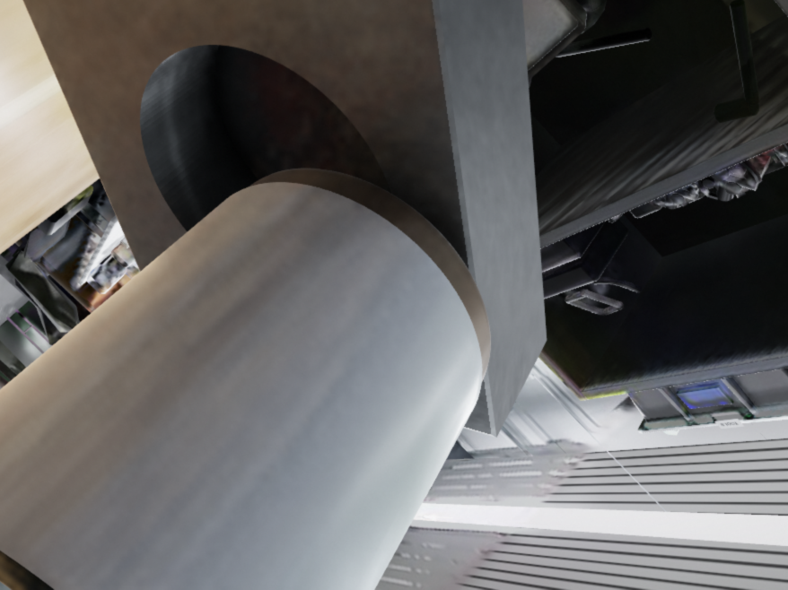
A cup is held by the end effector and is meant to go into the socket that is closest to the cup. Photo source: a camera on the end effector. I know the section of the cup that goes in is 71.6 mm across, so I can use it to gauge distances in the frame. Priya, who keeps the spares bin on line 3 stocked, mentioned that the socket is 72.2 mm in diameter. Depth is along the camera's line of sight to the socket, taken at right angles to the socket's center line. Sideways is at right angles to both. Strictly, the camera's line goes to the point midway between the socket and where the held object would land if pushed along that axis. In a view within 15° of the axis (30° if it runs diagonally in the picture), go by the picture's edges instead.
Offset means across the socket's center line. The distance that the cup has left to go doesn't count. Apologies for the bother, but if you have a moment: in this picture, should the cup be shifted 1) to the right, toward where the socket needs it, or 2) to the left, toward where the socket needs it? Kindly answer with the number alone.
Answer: 2

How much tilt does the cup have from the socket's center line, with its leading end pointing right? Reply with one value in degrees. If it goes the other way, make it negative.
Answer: +1

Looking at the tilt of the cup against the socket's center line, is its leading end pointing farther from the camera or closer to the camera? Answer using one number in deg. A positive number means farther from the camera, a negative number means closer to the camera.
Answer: +2

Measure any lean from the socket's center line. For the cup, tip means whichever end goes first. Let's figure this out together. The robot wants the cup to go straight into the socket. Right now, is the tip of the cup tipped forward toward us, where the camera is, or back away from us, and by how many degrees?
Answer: Back away from us, 2 degrees.

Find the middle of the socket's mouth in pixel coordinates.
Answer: (263, 190)

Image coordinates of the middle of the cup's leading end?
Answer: (356, 295)

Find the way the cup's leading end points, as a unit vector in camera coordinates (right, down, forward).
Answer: [0.47, -0.56, 0.69]

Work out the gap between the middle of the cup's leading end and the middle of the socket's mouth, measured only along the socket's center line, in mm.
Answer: 6.7

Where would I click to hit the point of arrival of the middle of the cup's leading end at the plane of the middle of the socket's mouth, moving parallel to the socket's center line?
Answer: (370, 277)

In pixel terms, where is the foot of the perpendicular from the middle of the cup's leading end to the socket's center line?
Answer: (246, 205)
